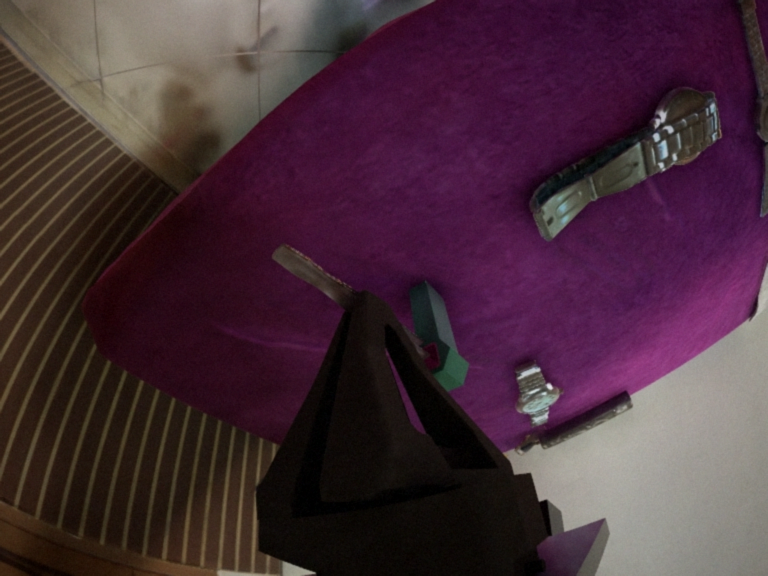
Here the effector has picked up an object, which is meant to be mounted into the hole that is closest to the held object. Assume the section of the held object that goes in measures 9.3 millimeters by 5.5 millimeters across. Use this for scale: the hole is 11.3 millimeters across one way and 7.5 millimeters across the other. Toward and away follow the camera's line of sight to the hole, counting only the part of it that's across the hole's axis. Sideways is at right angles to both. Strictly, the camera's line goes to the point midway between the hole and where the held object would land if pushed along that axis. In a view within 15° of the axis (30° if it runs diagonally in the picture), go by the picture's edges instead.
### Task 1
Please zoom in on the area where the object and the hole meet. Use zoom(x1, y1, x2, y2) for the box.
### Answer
zoom(380, 290, 480, 390)
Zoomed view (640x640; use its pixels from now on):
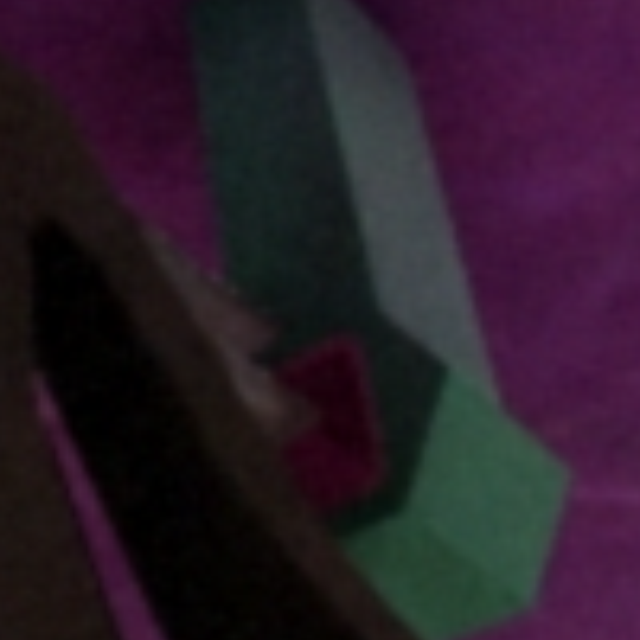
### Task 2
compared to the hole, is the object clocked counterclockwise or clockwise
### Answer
counterclockwise
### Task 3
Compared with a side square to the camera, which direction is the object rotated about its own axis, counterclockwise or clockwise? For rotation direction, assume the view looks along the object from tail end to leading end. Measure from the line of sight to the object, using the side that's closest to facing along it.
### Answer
clockwise
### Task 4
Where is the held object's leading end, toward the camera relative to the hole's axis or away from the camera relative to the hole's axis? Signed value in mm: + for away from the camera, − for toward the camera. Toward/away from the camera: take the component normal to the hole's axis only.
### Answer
3
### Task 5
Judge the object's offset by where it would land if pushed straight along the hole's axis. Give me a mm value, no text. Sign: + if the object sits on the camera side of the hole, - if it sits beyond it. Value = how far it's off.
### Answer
-3
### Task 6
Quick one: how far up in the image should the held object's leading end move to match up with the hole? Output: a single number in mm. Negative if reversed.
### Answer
0
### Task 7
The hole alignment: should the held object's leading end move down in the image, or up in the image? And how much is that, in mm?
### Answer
0 mm
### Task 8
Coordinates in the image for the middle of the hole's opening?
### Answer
[318, 429]
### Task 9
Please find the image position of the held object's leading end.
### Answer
[279, 391]
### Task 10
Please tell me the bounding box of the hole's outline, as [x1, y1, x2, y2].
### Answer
[263, 342, 376, 518]
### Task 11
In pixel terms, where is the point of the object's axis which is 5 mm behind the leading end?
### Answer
[238, 363]
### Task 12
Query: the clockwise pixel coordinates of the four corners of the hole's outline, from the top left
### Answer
[263, 386], [351, 342], [376, 475], [283, 518]
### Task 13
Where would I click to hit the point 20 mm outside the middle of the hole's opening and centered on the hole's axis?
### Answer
[153, 301]
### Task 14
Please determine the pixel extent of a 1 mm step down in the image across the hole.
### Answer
14.3
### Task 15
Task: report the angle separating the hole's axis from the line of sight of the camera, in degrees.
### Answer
42°
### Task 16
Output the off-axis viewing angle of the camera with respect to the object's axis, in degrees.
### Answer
43°
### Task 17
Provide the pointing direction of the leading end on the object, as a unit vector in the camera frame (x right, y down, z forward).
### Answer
[0.64, 0.50, 0.58]
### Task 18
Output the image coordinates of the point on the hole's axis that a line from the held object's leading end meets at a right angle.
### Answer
[304, 418]
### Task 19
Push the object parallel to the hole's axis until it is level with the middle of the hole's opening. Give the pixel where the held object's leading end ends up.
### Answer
[293, 402]
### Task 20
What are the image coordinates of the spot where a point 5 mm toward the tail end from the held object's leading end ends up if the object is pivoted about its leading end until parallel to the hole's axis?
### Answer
[240, 361]
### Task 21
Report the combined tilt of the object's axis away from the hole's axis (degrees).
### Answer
3°
